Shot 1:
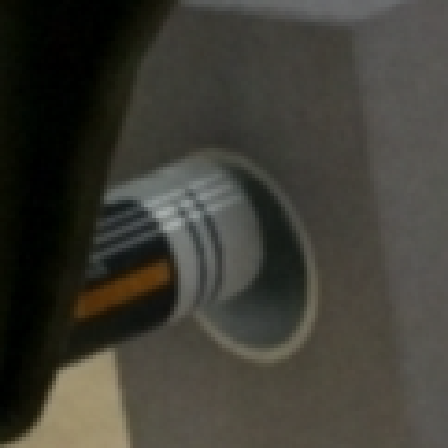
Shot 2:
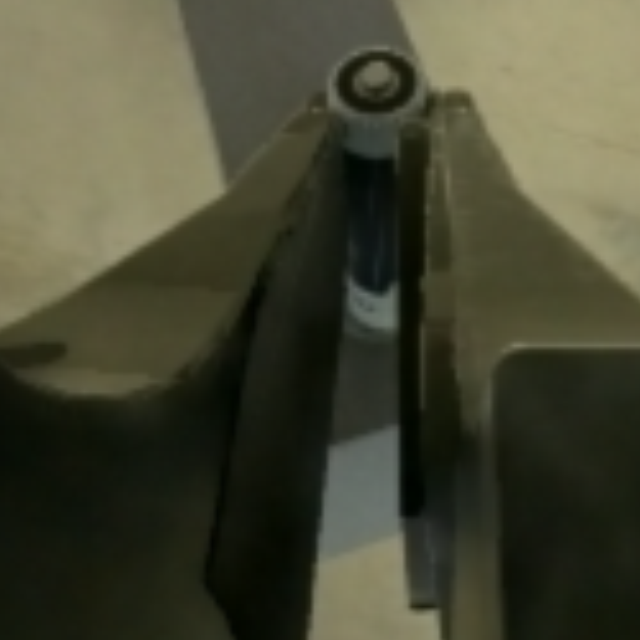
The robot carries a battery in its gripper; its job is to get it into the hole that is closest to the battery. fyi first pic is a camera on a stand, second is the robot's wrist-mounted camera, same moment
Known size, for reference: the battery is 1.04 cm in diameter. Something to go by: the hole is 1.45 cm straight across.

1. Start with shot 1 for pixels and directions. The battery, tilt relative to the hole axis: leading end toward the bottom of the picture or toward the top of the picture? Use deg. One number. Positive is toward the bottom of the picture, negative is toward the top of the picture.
0
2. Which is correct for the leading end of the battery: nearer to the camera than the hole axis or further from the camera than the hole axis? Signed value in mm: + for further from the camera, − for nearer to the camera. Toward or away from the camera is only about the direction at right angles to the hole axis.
-1.0
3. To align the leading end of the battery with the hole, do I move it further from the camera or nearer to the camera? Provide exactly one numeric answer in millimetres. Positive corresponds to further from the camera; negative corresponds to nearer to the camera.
1.0
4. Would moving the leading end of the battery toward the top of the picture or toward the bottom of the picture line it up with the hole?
down
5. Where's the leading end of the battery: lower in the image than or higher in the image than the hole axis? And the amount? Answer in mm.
higher, 2.7 mm
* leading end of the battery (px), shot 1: x=217, y=224
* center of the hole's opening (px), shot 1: x=238, y=255
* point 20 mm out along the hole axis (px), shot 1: x=35, y=343
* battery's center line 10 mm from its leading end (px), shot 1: x=115, y=266
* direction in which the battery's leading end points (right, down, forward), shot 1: [0.69, -0.32, 0.64]
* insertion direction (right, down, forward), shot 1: [0.69, -0.32, 0.65]
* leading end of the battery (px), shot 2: x=389, y=296
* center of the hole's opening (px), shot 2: x=382, y=283
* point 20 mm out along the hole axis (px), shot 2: x=375, y=193
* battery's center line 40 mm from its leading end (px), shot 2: x=377, y=95
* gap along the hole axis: 1.4 mm
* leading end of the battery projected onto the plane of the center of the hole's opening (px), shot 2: x=390, y=301
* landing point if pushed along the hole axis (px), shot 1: x=231, y=218
